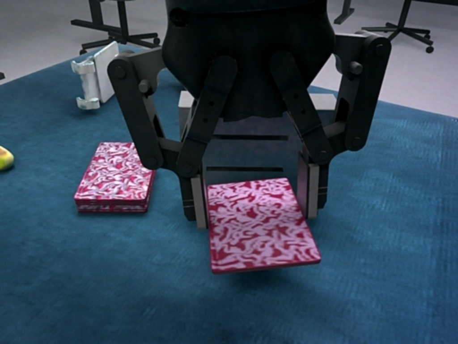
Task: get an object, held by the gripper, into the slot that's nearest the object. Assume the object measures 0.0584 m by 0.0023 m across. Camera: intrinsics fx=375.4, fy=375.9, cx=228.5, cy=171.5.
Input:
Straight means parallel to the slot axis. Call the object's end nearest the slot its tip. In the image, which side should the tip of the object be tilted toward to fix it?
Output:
Right
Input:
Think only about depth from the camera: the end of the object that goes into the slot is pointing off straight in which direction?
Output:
Away from the camera
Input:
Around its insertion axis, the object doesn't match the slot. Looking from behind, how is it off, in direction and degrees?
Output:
Counter-clockwise by 5°
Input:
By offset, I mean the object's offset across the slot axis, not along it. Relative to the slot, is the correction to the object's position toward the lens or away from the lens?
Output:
Away from the lens
